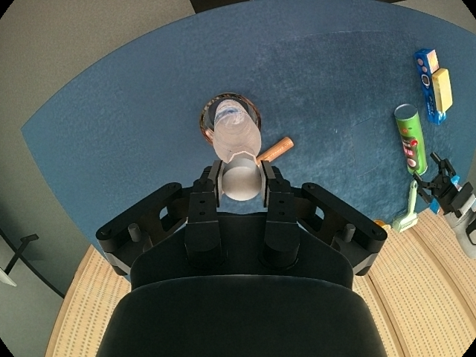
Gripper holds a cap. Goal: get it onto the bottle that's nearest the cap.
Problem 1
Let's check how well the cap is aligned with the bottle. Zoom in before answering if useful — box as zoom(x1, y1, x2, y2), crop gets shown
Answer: zoom(190, 110, 290, 210)
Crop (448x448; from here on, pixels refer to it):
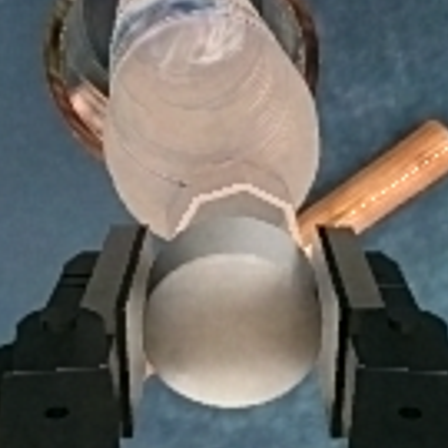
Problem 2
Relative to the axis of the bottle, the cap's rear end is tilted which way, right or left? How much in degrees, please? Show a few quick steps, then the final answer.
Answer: Leading end at (231, 293)
10 mm back along its center line: (232, 324)
If it were straight, that would be at (237, 322)
The difference has a component of 5.8 px left
At about 5.95 px/mm, that's 5.8 / 5.95 = 1.0 mm
Its rear end leans asin(1.0 / 10) = 6° that way, so its leading end points right
Final answer: left, 6°
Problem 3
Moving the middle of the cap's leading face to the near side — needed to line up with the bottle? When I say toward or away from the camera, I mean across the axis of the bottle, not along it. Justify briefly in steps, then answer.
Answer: Leading end at (231, 293), bottle at (237, 245)
Gap along the axis ≈ 9.8 mm
Pushed straight on, it lands at (226, 267)
Its miss has a component of 20.0 px to the far side
Scale that way ≈ 4.81 px/mm
Offset = 20.0 / 4.81 = 4.2 mm
Final answer: yes
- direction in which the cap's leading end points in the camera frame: [0.01, -0.53, 0.85]
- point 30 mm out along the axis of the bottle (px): (257, 329)
